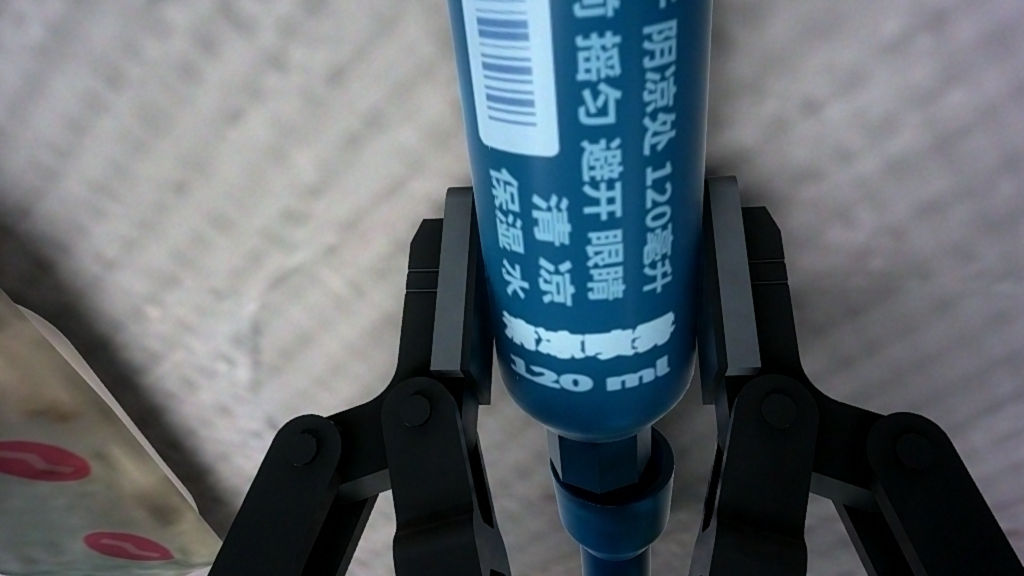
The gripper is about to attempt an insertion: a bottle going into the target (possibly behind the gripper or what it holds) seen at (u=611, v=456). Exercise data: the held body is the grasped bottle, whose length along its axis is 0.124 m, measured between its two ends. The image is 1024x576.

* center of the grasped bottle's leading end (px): (599, 454)
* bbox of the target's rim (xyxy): [559, 419, 664, 497]
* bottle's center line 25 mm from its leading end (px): (595, 367)
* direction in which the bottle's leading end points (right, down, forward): [0.10, 0.83, 0.54]
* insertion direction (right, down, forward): [0.11, 0.83, 0.54]
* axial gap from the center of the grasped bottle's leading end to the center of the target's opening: 3.0 mm
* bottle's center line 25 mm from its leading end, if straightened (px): (594, 367)
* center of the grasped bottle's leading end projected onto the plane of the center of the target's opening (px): (600, 464)

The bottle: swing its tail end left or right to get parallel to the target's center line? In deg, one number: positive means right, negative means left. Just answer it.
0

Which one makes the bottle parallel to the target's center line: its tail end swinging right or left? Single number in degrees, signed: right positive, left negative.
0

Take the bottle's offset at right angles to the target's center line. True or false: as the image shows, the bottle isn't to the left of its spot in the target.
False

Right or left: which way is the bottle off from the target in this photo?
It's off to the left.

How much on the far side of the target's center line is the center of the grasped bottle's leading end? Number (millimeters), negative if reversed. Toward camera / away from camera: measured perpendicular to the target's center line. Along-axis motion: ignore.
-2.2
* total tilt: 0 degrees
